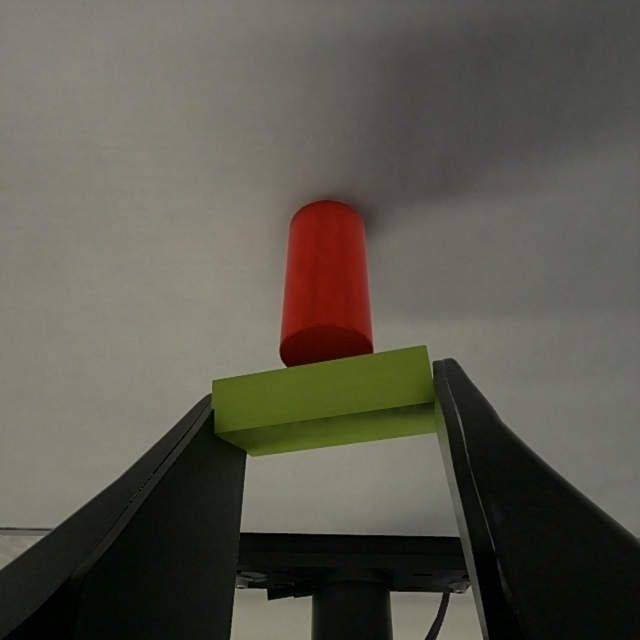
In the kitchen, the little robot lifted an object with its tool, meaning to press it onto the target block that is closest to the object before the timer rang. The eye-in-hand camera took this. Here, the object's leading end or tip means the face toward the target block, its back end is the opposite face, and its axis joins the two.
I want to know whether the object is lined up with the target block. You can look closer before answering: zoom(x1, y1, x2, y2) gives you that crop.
zoom(170, 200, 470, 500)
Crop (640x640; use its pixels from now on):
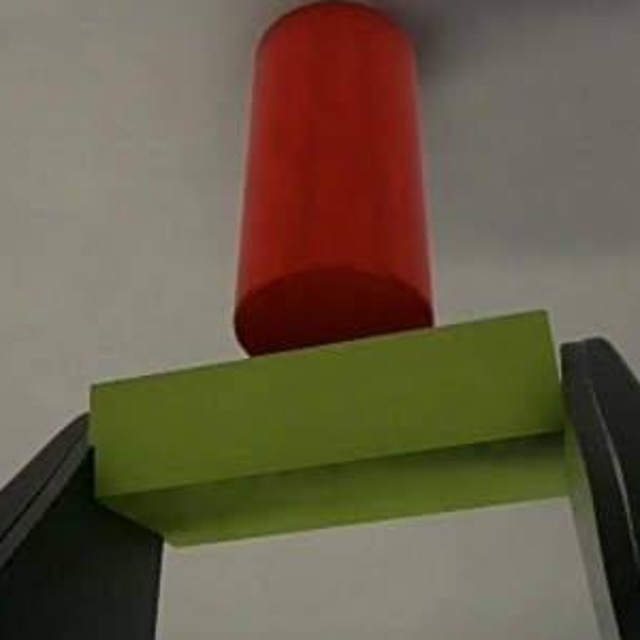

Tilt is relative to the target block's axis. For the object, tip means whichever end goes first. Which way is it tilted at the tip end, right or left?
left

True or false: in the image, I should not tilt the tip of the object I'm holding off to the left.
True

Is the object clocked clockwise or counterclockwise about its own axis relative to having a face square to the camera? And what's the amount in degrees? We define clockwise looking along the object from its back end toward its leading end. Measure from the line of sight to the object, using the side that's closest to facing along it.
12.2 degrees counterclockwise

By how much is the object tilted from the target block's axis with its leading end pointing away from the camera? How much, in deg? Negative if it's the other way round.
-13.3

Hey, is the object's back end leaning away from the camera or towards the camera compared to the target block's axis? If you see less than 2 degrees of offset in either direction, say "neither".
away
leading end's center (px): (336, 386)
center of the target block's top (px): (333, 330)
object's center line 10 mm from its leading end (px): (343, 470)
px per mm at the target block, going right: 8.2
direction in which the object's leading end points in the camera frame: [-0.07, -0.88, 0.47]
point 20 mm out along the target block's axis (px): (333, 477)
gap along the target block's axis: 8.3 mm
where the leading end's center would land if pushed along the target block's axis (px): (336, 329)
